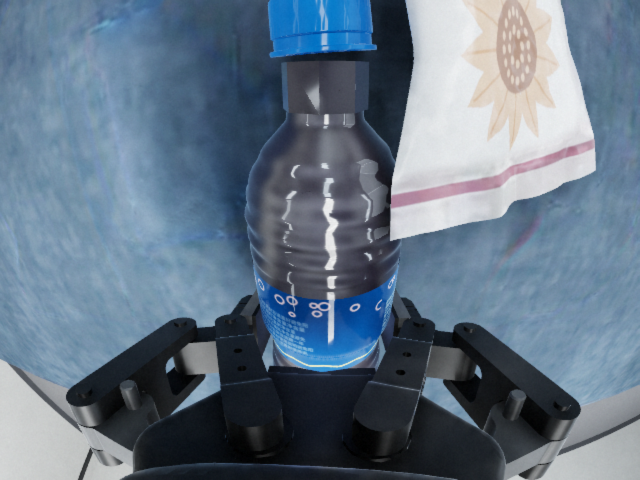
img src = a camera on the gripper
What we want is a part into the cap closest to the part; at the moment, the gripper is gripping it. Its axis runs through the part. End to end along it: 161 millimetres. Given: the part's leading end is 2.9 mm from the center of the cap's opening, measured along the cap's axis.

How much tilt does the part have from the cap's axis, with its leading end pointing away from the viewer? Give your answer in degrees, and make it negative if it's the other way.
1
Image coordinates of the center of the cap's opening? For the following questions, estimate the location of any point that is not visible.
(323, 52)
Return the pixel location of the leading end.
(324, 61)
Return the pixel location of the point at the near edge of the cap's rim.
(323, 51)
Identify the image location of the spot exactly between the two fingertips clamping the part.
(326, 308)
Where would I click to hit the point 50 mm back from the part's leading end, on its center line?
(325, 209)
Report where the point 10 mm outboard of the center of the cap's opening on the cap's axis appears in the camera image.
(325, 82)
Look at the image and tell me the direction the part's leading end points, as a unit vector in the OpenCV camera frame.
[-0.01, -0.85, -0.53]
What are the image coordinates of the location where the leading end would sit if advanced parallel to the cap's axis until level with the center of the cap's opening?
(323, 51)
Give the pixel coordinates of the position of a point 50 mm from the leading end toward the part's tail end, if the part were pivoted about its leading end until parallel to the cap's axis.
(335, 207)
